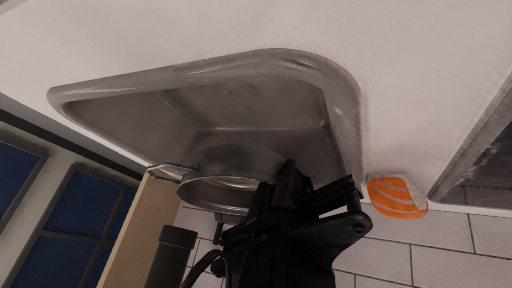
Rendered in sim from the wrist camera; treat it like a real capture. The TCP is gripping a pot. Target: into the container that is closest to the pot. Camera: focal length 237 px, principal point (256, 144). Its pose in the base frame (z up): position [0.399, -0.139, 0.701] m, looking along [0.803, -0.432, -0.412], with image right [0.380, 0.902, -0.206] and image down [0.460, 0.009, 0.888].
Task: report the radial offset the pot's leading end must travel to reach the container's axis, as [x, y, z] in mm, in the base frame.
[-16.0, -26.0, 0.0]
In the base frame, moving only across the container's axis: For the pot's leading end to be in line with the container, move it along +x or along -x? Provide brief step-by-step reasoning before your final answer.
Move right ≈ -30.5 mm, along [0.57, 0.82, 0.00]
Move to the far side ≈ 1.7 mm, along [0.82, -0.57, 0.00]
x: -30.5 × 0.57 + 1.7 × 0.82 = -16.0 mm
Answer: -x
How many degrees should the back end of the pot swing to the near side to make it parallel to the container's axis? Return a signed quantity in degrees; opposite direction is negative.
-7
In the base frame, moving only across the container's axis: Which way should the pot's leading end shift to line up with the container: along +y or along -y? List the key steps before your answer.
Move right ≈ -30.5 mm, along [0.57, 0.82, 0.00]
Move to the far side ≈ 1.7 mm, along [0.82, -0.57, 0.00]
y: -30.5 × 0.82 + 1.7 × -0.57 = -26.0 mm
Answer: -y
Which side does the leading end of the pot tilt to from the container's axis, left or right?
left
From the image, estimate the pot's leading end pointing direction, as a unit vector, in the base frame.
[0.03, -0.16, -0.99]
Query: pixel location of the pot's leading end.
(242, 166)
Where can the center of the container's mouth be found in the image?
(210, 151)
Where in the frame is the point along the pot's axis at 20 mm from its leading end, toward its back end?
(239, 188)
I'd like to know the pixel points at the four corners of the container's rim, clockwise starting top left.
(42, 104), (331, 68), (352, 191), (174, 175)
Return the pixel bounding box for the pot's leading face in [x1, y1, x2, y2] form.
[193, 142, 290, 183]
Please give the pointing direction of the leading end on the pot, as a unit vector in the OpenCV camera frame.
[0.07, -0.86, 0.50]
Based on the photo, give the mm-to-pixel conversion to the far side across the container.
0.4
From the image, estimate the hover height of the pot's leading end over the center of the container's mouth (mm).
6.6
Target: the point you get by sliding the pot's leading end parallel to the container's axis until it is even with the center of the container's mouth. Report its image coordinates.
(244, 159)
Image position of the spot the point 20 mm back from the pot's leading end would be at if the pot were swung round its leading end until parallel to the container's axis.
(236, 188)
